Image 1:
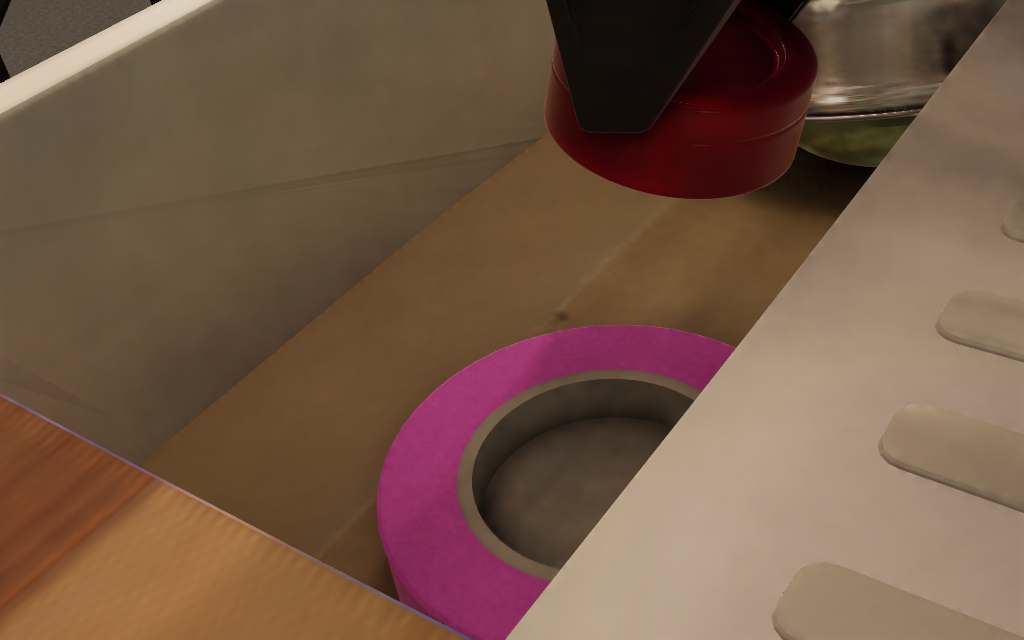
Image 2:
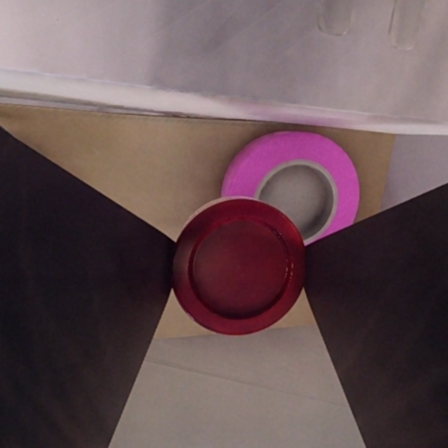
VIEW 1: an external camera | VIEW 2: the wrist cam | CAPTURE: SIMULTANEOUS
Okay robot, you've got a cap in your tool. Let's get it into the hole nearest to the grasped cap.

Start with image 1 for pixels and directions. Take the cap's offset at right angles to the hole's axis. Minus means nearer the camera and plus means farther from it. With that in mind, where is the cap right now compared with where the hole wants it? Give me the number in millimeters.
+39 mm
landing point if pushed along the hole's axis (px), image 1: (678, 319)
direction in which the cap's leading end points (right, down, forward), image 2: [-0.16, -0.04, 0.99]
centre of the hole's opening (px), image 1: (602, 467)
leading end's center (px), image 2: (235, 255)
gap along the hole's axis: 44 mm
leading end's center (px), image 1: (669, 124)
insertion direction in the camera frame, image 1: [0.13, 0.78, 0.61]
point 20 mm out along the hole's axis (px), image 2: (312, 216)
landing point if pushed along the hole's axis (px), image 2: (222, 217)
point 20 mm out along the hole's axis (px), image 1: (593, 381)
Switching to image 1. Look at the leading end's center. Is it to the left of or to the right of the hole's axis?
right
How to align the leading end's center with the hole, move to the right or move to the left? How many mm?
left, 16 mm
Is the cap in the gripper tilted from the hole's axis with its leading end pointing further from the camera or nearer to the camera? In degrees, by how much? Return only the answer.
further, 4°
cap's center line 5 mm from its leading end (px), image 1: (674, 100)
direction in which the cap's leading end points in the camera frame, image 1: [-0.09, 0.73, 0.67]
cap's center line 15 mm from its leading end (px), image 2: (241, 266)
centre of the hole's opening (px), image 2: (296, 205)
